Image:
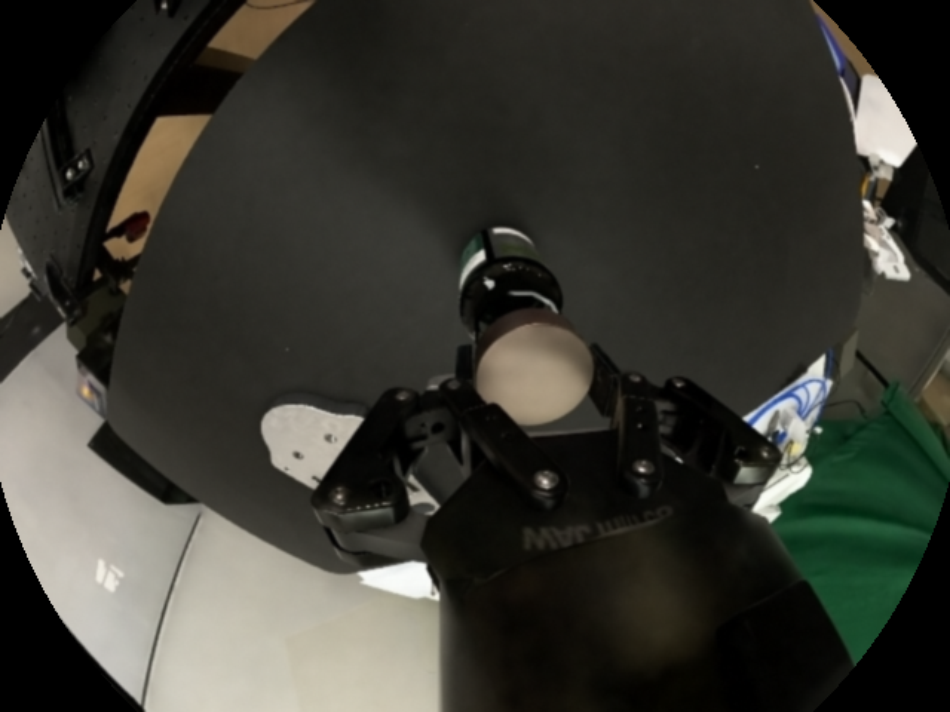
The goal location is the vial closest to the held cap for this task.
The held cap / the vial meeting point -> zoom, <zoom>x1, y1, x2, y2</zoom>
<zoom>440, 300, 610, 470</zoom>
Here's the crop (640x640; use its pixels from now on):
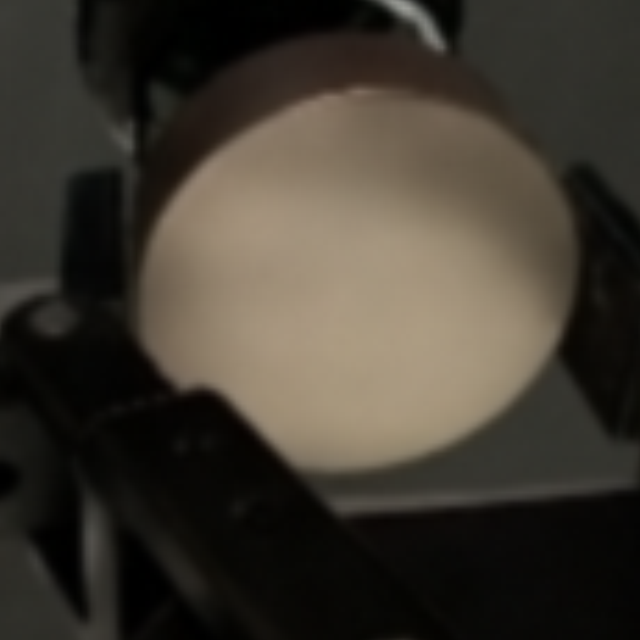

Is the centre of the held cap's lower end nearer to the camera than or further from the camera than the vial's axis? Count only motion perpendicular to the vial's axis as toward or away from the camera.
Further

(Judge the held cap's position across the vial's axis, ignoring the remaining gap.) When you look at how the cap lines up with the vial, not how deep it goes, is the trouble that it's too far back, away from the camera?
Yes

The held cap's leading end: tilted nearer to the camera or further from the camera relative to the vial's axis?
Further

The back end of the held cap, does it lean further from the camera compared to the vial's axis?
No
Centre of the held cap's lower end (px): [339, 224]
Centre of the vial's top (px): [297, 120]
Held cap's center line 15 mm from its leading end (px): [359, 288]
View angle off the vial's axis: 32°
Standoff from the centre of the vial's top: 0.0216 m
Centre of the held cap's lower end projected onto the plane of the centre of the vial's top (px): [314, 136]
